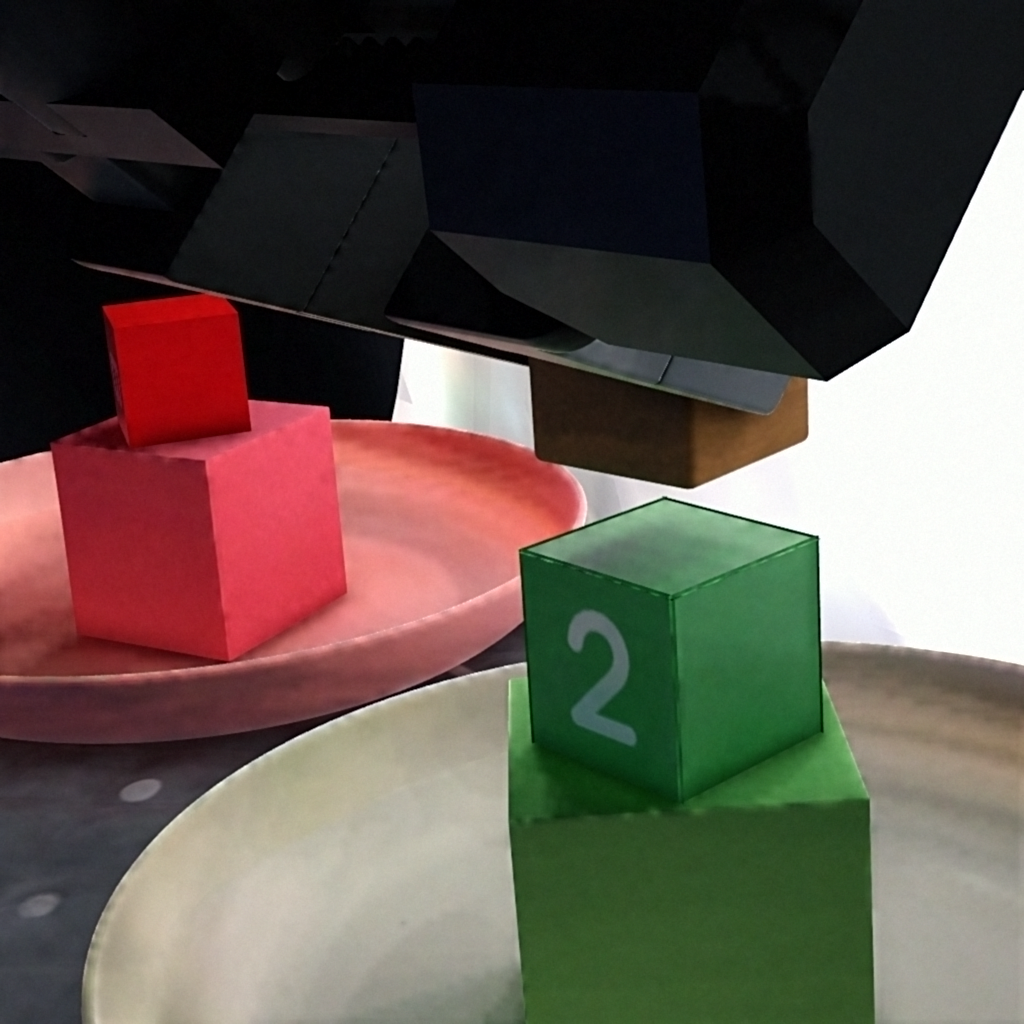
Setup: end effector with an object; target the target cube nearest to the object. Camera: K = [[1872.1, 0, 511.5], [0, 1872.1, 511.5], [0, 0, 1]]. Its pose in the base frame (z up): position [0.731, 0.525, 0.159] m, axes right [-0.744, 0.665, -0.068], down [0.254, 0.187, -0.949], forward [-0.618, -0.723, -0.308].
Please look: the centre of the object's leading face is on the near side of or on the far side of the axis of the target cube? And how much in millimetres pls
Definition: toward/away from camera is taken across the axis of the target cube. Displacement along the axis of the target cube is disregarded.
8.9 mm to the far side
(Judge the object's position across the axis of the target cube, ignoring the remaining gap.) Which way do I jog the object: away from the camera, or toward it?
toward
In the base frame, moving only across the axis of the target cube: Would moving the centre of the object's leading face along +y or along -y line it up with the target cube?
+y
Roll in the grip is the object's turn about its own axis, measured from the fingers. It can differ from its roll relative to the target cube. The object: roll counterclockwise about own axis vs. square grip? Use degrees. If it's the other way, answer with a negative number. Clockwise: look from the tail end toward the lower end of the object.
5
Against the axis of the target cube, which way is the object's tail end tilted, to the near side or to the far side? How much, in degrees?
0°
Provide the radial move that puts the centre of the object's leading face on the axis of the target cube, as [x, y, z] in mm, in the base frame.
[7.2, 5.3, 0.0]
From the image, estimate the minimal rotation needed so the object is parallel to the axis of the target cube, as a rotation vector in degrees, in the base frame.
[0, 0, 0]
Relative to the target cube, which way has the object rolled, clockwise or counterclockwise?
counterclockwise
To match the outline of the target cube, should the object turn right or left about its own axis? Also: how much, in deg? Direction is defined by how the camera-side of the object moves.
6° left
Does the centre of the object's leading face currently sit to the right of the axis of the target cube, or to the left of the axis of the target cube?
right
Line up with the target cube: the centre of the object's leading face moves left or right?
left
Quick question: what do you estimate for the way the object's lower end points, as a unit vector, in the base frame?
[0.01, 0.00, -1.00]
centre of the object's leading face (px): x=672, y=452
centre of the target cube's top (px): x=667, y=544
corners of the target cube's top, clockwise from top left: x=514, y=551, x=664, y=497, x=823, y=537, x=671, y=599
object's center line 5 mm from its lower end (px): x=671, y=418
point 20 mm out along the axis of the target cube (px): x=661, y=409
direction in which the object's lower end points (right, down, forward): [0.06, 0.95, 0.31]
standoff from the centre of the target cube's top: 11.1 mm
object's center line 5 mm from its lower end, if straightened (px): x=670, y=418
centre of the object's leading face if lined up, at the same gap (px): x=664, y=470
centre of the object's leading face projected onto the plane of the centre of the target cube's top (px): x=675, y=524
